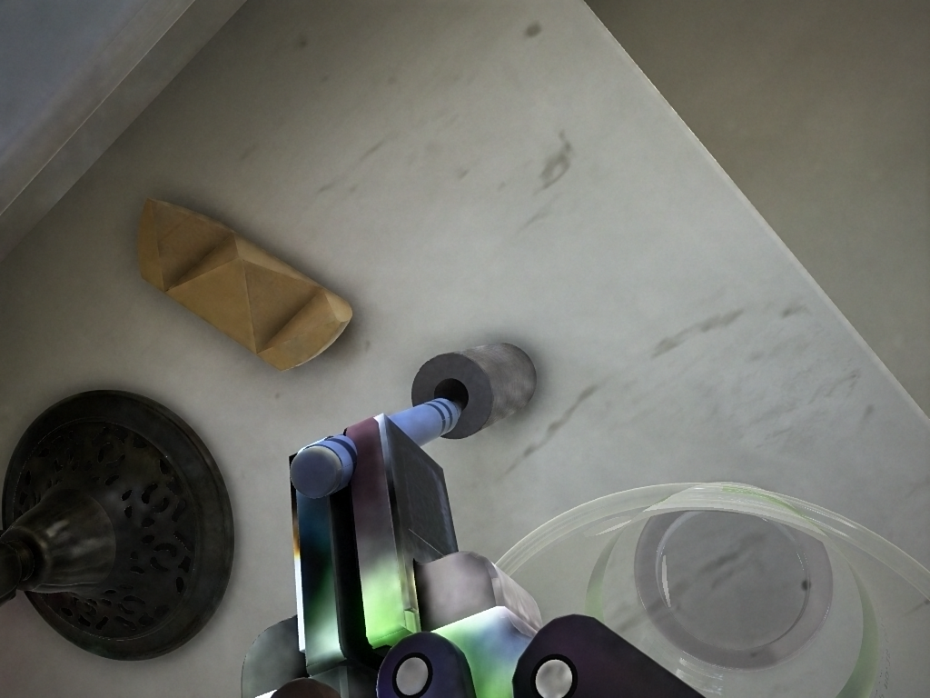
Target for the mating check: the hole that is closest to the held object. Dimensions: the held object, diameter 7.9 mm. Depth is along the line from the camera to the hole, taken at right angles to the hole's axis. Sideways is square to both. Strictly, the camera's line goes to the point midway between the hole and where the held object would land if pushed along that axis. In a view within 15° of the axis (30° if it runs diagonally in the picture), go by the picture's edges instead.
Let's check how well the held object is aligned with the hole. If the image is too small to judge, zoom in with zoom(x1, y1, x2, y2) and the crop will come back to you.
zoom(370, 350, 510, 490)
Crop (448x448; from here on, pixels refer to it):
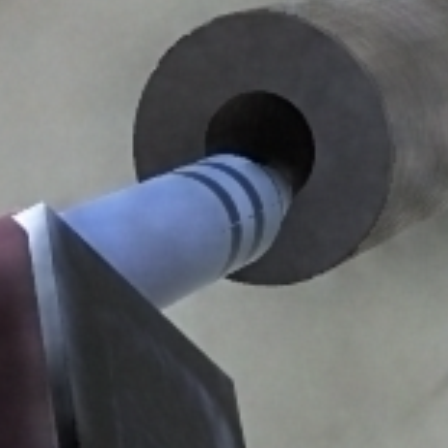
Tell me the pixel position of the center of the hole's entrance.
[259, 149]
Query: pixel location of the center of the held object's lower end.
[270, 191]
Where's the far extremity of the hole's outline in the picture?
[208, 169]
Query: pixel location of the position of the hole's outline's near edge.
[311, 129]
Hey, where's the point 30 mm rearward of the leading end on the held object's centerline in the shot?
[154, 244]
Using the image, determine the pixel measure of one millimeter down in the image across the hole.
13.0
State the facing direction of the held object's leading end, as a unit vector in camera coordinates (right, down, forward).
[0.24, -0.04, 0.97]
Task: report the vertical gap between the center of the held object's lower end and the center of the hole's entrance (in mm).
7 mm
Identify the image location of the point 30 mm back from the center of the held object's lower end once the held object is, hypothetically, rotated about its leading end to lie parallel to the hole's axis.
[123, 251]
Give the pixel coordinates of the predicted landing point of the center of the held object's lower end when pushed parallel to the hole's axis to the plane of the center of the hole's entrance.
[300, 179]
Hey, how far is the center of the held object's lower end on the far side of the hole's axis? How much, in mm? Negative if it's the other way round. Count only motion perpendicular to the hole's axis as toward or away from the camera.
-2
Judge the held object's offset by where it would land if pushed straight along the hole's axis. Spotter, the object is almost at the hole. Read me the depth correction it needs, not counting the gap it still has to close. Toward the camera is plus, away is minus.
-2 mm
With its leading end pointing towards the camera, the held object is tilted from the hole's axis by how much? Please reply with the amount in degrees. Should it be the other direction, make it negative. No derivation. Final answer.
-4
